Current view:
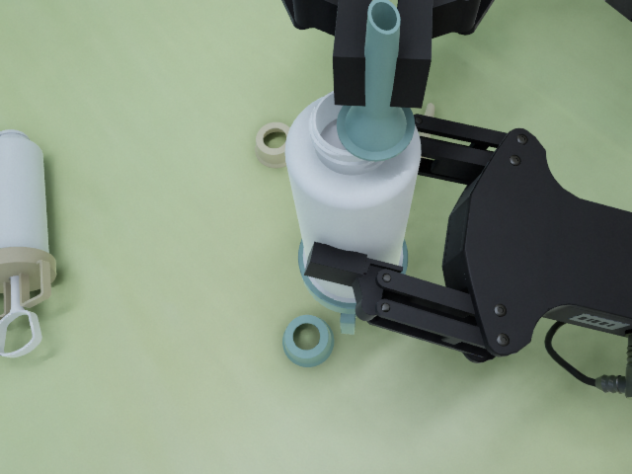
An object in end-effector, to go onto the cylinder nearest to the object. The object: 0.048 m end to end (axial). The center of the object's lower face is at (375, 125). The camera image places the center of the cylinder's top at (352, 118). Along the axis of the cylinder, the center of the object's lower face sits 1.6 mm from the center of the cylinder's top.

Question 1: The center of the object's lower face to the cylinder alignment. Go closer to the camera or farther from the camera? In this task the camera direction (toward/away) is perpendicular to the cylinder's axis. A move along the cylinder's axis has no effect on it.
Farther
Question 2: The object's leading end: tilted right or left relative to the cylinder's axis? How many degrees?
Left, 1°
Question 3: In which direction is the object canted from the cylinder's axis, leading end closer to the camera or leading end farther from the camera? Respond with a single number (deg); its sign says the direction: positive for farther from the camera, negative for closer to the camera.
5
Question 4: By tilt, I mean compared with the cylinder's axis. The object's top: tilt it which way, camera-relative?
Away from the camera.
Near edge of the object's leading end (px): (374, 161)
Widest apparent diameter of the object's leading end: 78 px
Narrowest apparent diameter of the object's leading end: 69 px
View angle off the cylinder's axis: 34°
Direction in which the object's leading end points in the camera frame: [0.06, 0.29, 0.96]
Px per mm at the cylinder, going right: 3.5
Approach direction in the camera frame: [0.07, 0.37, 0.93]
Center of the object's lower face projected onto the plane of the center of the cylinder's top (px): (375, 129)
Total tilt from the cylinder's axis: 5°
